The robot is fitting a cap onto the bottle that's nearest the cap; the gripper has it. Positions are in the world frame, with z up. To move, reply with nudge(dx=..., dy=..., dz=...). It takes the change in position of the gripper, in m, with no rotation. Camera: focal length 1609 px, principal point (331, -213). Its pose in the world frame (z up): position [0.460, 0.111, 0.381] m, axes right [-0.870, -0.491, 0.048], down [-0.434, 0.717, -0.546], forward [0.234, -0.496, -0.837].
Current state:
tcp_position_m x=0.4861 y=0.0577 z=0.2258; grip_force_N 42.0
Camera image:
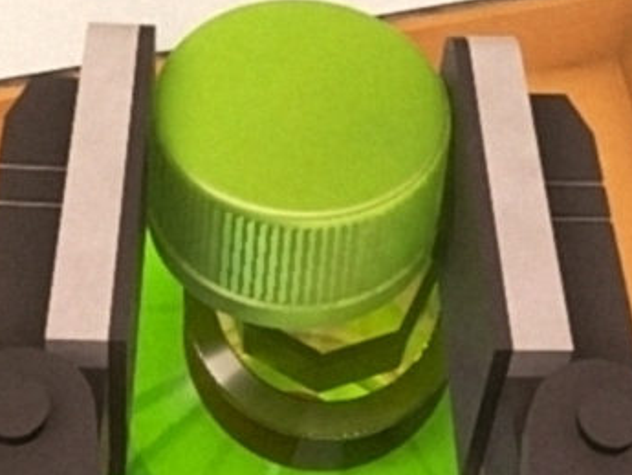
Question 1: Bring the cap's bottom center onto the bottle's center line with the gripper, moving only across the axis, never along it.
nudge(dx=-0.0046, dy=-0.0017, dz=0.0000)
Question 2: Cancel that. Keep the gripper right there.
nudge(dx=0.0000, dy=0.0000, dz=0.0000)
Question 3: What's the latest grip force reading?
42.0 N
